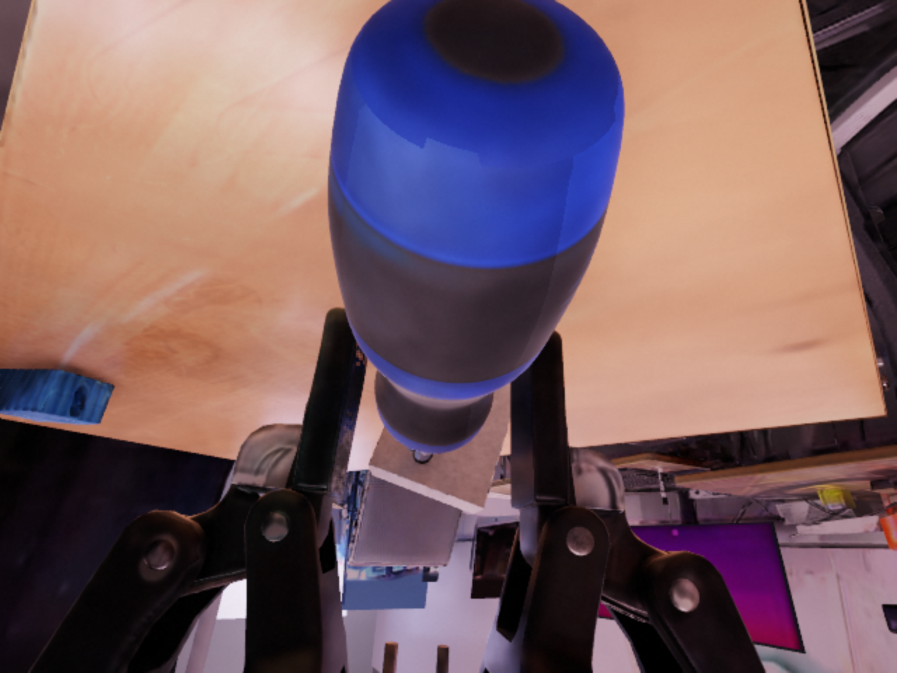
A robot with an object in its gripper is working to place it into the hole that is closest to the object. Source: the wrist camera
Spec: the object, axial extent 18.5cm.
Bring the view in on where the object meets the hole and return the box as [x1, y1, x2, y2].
[340, 380, 490, 530]
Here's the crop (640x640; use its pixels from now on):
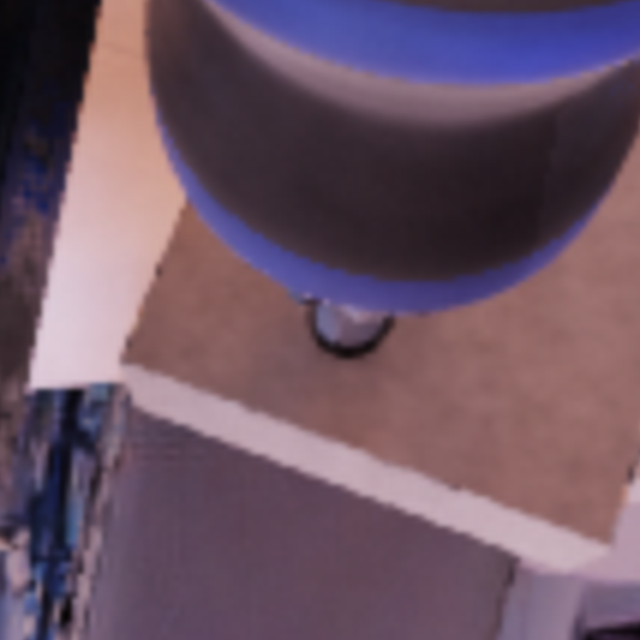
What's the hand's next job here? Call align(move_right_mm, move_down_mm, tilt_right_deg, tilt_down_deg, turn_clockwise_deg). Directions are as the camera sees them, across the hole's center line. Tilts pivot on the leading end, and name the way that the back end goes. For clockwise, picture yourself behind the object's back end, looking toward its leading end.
align(0.2, 0.4, 0, 1, 0)
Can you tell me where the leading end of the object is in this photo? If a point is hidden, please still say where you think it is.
[349, 309]
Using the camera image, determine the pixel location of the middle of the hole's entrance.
[350, 315]
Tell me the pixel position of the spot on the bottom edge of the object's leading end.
[348, 346]
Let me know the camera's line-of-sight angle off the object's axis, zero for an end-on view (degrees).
12°
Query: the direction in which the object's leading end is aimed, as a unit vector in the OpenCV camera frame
[-0.09, 0.44, 0.89]
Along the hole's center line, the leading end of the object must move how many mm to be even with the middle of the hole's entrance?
Can't tell exactly from nearly end-on: probably 0 to 20 mm. A side view would help.
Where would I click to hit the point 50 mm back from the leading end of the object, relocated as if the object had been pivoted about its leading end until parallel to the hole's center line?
[377, 195]
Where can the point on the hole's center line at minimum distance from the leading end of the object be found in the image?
[351, 313]
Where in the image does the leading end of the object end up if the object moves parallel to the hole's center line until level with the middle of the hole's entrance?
[349, 311]
